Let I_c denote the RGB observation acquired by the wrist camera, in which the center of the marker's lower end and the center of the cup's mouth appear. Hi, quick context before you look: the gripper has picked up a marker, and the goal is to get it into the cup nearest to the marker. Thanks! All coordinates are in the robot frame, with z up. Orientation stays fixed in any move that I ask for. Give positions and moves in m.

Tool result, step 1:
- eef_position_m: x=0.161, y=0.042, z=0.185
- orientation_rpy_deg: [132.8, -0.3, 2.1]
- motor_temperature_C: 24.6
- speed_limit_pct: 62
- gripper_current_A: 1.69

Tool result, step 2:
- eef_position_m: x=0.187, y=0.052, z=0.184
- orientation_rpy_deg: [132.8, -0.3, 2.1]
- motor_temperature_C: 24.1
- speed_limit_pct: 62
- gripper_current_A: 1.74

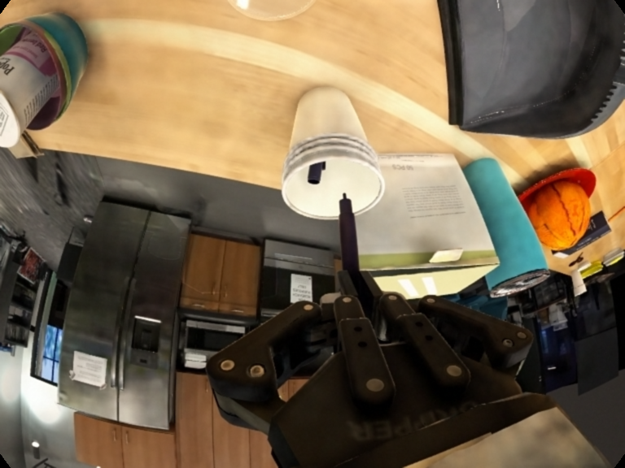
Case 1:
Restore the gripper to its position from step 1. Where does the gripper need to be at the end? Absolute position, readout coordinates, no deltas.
x=0.161, y=0.042, z=0.185
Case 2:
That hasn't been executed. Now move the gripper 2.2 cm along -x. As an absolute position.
x=0.165, y=0.052, z=0.184
